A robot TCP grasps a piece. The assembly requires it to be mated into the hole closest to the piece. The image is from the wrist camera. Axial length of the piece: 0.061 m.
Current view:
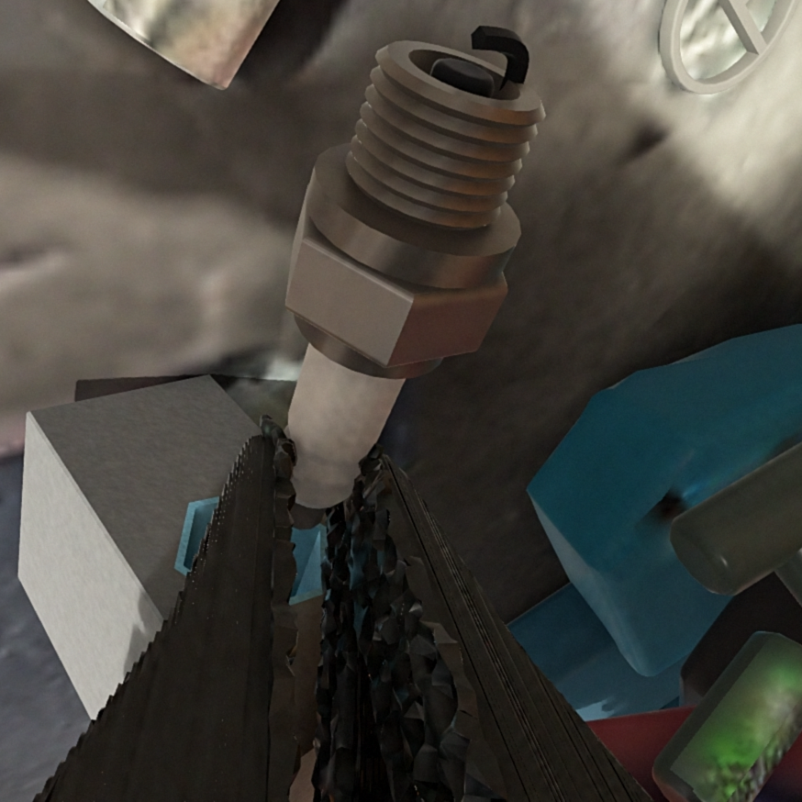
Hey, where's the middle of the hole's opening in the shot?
x=256, y=546
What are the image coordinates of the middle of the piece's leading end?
x=300, y=513
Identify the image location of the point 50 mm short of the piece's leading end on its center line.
x=433, y=157
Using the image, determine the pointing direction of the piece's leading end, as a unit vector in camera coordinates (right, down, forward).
[-0.28, 0.73, 0.62]
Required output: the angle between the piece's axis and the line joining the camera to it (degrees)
38°
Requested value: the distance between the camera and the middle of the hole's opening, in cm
11.7 cm
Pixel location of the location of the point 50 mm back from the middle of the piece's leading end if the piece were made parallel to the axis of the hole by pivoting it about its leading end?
x=430, y=131
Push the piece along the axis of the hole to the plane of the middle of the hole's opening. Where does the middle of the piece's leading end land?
x=261, y=627
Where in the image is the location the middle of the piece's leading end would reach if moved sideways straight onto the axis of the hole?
x=289, y=436
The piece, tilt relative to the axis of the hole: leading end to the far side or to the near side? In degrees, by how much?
far side, 9°
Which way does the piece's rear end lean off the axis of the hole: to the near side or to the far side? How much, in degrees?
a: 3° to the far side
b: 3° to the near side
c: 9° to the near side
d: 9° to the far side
c
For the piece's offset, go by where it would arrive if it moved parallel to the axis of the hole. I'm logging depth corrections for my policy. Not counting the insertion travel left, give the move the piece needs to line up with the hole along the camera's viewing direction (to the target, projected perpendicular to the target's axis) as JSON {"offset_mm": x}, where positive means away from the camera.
{"offset_mm": 14.8}
